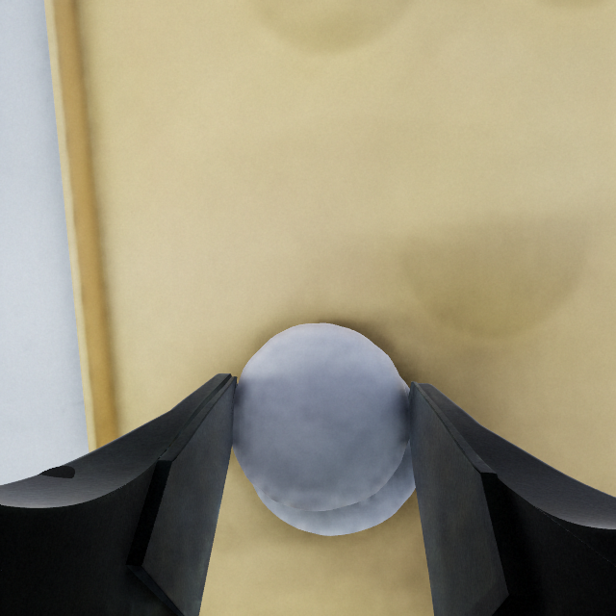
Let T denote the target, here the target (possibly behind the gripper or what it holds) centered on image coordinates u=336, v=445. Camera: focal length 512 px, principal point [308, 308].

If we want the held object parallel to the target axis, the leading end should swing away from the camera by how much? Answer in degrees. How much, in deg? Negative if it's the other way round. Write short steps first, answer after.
Leading end at [319, 414]
10 mm back along its center line: [320, 422]
If it were straight, that would be at [319, 423]
The difference has a component of 0.8 px towards the camera
At about 3.52 px/mm, that's 0.8 / 3.52 = 0.2 mm
Its back end leans asin(0.2 / 10) = 1° that way, so its leading end points away from the camera
Answer: -1
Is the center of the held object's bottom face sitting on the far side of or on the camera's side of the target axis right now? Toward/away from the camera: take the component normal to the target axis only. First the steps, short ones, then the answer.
Leading end at [319, 414], target at [336, 445]
Gap along the axis ≈ 1.4 mm
Pushed straight on, it lands at [319, 413]
Its miss has a component of 34.1 px towards the camera
Scale that way ≈ 3.26 px/mm
Offset = 34.1 / 3.26 = 10.5 mm
Answer: camera's side
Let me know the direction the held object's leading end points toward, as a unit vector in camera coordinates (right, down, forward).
[-0.01, -0.03, 1.00]
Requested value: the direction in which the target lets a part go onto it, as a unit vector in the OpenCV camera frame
[0.01, -0.05, 1.00]
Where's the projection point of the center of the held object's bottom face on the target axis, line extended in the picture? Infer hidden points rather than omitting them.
[336, 447]
